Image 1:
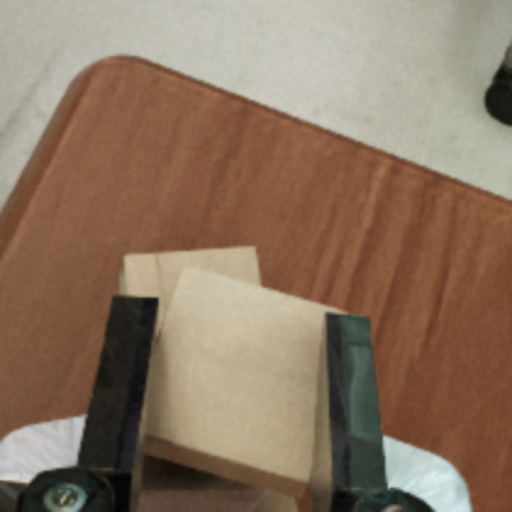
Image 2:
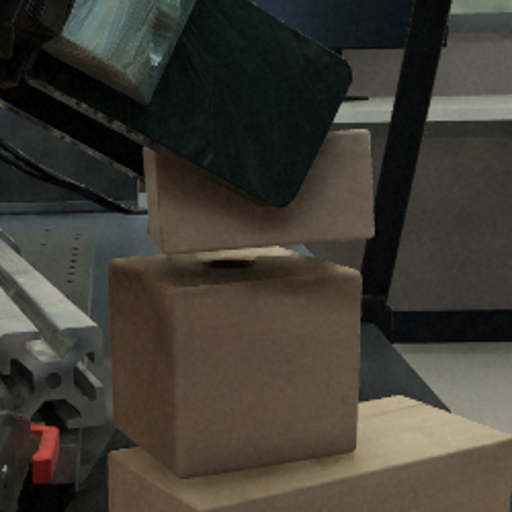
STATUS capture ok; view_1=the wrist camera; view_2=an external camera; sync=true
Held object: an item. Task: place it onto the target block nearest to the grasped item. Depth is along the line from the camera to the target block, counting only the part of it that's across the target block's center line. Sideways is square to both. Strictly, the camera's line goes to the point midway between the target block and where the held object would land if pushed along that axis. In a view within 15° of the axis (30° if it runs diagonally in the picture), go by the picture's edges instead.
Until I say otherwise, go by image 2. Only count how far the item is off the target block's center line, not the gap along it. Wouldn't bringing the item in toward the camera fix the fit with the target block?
No
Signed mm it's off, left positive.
-3.6 mm
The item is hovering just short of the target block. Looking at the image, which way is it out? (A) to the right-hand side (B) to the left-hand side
A
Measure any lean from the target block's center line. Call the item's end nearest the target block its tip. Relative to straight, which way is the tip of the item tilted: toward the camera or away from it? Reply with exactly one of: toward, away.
toward
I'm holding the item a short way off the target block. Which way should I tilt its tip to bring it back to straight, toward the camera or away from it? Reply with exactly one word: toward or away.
away
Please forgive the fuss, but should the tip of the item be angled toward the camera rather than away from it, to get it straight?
No
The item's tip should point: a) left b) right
a
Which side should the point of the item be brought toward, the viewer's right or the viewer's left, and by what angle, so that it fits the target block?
The viewer's left, 3°
